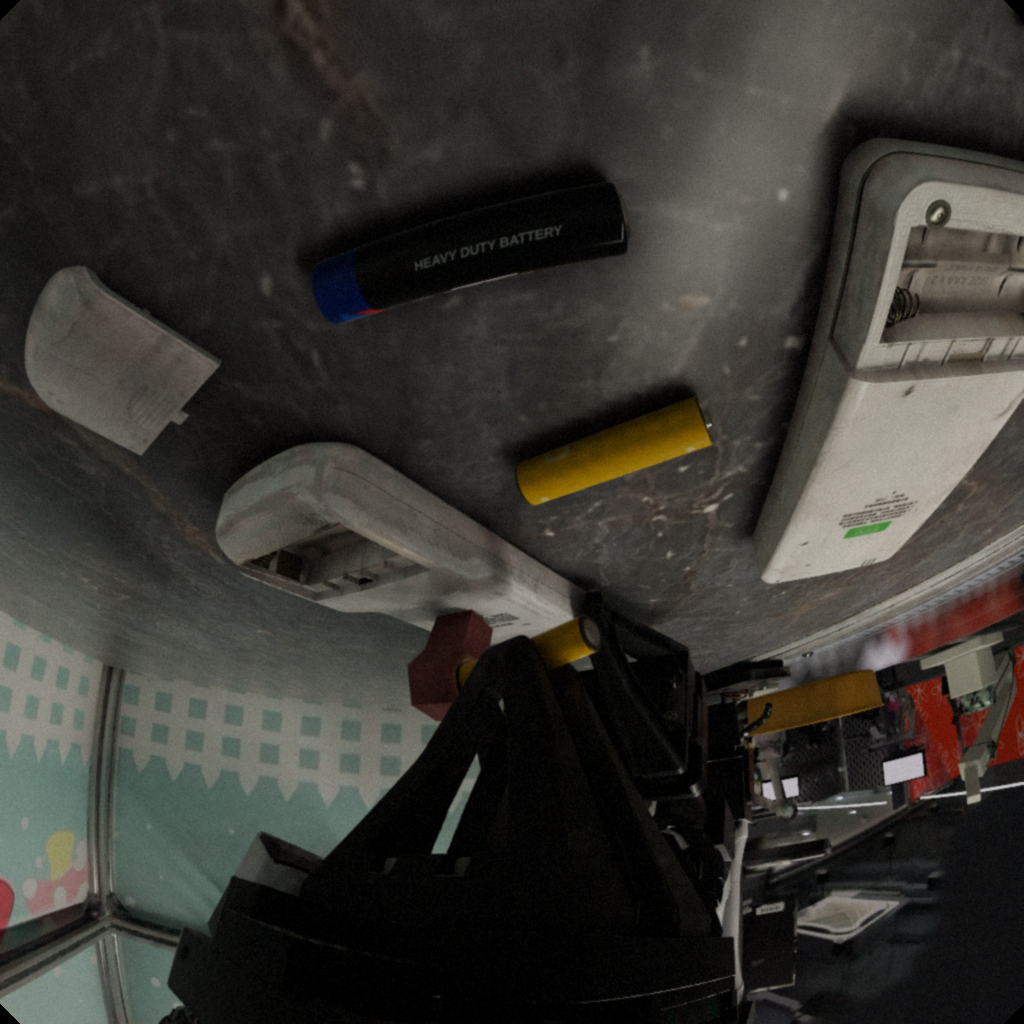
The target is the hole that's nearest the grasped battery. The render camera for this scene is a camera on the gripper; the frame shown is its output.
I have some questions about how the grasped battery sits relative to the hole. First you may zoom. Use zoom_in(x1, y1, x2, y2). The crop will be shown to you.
zoom_in(430, 560, 620, 750)
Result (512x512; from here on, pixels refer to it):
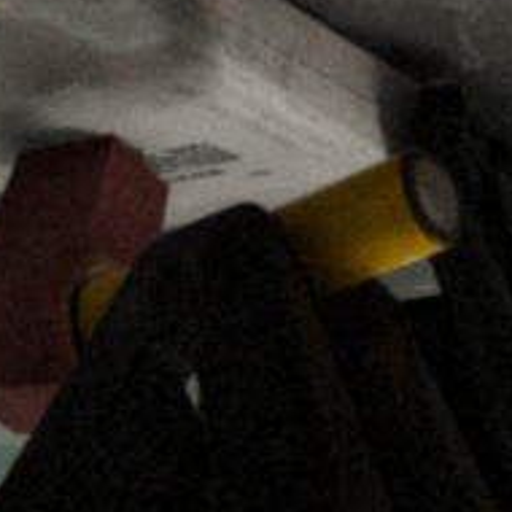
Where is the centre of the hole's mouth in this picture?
(105, 322)
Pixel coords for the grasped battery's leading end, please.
(100, 327)
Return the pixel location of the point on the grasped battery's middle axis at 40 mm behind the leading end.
(409, 206)
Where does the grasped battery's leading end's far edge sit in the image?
(129, 324)
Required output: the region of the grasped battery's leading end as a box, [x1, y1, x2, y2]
[68, 284, 131, 370]
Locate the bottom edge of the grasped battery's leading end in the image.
(112, 370)
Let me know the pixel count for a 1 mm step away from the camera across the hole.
5.3
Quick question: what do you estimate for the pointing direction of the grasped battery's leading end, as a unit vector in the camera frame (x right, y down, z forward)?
[-0.78, 0.46, 0.43]
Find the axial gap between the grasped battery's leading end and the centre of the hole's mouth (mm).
3.1 mm
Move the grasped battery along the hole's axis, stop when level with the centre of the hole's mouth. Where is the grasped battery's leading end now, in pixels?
(78, 330)
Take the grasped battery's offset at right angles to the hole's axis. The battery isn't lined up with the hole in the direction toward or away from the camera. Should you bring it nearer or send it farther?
Farther
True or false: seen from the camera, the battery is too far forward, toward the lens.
True
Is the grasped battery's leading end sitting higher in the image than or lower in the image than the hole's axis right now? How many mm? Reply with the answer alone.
Lower, 0.5 mm
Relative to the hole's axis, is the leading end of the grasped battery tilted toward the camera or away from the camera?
Away
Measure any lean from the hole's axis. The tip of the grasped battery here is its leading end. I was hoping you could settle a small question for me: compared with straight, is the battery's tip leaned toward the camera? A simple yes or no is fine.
No
